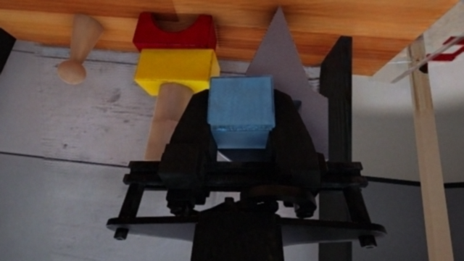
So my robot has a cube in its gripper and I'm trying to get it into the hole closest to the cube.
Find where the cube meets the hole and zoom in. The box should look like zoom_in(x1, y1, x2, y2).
zoom_in(140, 10, 360, 230)
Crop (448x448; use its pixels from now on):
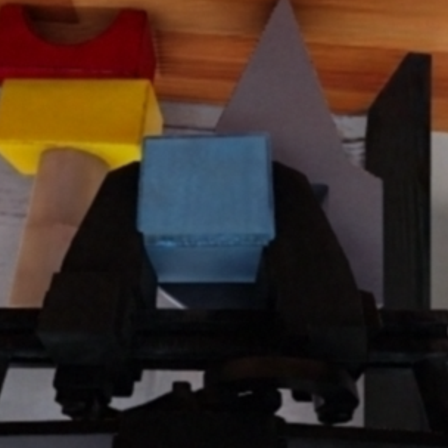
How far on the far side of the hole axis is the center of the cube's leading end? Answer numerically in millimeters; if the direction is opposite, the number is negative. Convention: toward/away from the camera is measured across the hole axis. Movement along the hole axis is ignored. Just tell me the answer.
-0.8
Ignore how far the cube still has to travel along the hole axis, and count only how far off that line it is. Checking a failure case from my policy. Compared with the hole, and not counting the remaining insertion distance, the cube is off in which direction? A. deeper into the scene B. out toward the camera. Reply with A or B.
B
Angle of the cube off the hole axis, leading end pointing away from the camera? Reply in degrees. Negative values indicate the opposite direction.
-3.9
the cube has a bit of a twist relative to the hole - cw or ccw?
ccw
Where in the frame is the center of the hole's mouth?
[267, 232]
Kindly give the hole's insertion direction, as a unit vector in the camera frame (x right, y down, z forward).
[0.16, 0.29, 0.94]
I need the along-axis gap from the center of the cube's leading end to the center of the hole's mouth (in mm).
8.0
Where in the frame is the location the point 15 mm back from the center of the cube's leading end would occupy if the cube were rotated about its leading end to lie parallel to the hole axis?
[202, 216]
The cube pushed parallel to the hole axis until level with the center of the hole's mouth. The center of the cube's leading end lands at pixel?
[211, 243]
